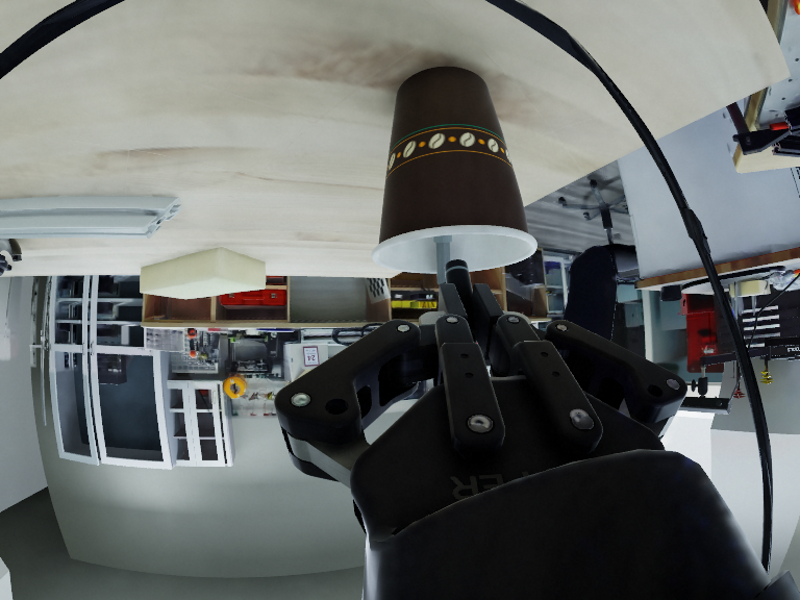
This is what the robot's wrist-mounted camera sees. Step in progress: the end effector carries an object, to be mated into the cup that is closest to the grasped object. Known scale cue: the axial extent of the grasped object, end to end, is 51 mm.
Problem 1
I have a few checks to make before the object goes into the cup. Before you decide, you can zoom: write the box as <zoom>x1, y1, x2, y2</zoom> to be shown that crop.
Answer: <zoom>330, 150, 610, 430</zoom>
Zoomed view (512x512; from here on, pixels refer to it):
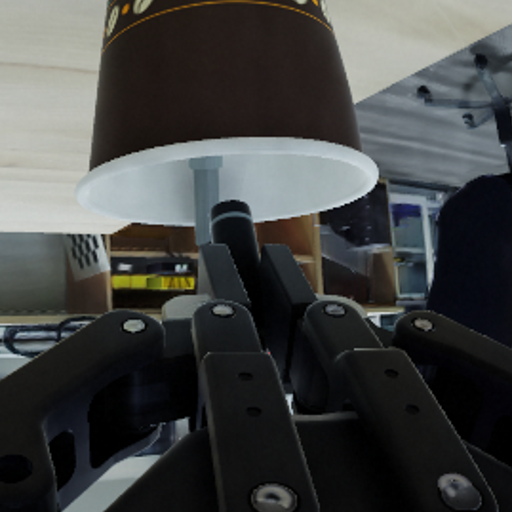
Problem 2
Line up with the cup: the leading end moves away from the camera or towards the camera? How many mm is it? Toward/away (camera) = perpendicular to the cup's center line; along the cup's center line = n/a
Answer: Can't tell exactly from this view: probably between 11.0 mm towards and 0.0 mm. A closer look or another angle would help.
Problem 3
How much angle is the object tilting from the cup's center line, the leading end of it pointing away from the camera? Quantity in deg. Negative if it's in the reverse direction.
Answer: +24
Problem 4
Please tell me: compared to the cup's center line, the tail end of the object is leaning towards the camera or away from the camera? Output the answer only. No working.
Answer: Towards
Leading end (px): (229, 212)
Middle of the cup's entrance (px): (228, 196)
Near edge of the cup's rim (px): (224, 154)
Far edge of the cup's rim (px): (229, 223)
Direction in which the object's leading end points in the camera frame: [-0.03, -0.86, 0.51]
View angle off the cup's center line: 77°
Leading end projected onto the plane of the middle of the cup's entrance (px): (228, 199)
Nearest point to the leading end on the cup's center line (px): (228, 209)
